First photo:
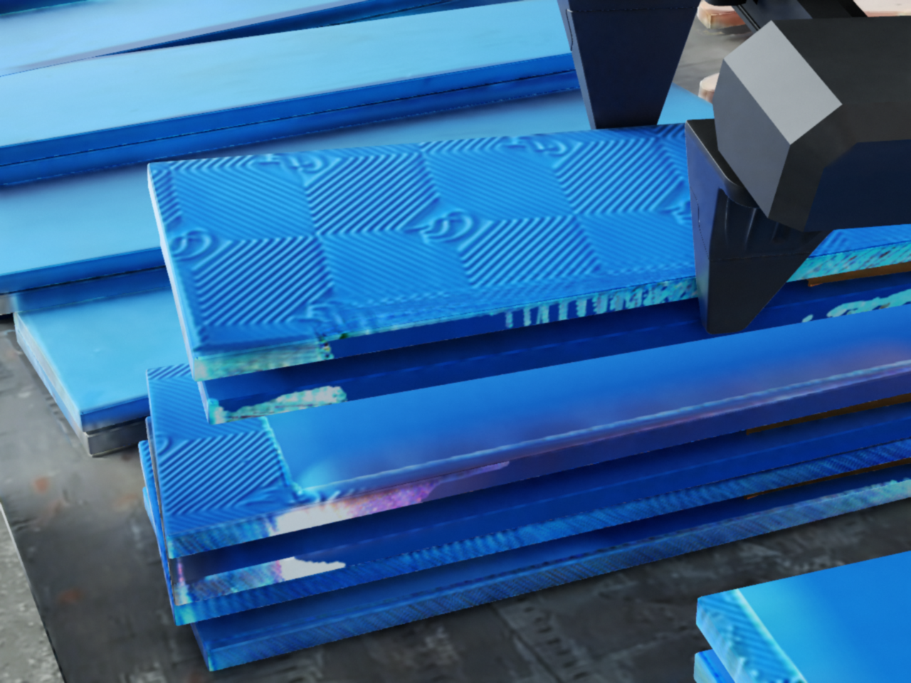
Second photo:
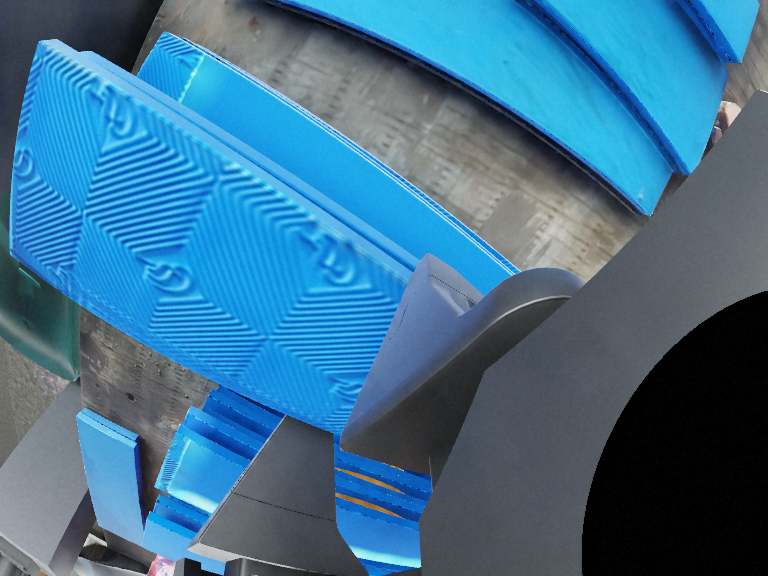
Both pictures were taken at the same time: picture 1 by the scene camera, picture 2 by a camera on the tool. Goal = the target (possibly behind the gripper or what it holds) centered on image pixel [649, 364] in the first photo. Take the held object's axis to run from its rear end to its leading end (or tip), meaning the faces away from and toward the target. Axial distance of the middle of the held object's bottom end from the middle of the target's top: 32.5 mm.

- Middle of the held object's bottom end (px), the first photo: (702, 269)
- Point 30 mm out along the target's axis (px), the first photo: (654, 273)
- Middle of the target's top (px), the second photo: (368, 281)
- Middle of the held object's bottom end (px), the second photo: (383, 345)
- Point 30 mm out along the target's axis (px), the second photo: (367, 314)
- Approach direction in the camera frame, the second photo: [-0.03, -0.42, 0.91]
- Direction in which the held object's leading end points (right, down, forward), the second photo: [0.02, -0.56, 0.83]
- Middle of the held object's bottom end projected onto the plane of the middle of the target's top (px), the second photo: (381, 305)
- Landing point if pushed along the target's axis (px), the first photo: (696, 369)
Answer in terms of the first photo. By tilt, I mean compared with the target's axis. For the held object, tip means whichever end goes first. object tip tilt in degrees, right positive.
-6
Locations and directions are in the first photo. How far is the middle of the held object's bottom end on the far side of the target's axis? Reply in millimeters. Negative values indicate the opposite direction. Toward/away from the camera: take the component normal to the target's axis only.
-1
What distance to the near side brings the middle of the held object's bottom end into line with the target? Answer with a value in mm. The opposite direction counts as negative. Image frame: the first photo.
-1
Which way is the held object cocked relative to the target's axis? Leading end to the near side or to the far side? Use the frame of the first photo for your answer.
Far side
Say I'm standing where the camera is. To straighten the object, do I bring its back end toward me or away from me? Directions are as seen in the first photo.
Away
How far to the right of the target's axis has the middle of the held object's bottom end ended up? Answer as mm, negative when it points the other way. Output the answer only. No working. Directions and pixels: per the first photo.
13
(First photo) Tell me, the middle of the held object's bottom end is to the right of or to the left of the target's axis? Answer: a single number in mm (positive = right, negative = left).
13
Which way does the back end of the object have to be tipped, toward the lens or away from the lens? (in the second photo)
Toward the lens
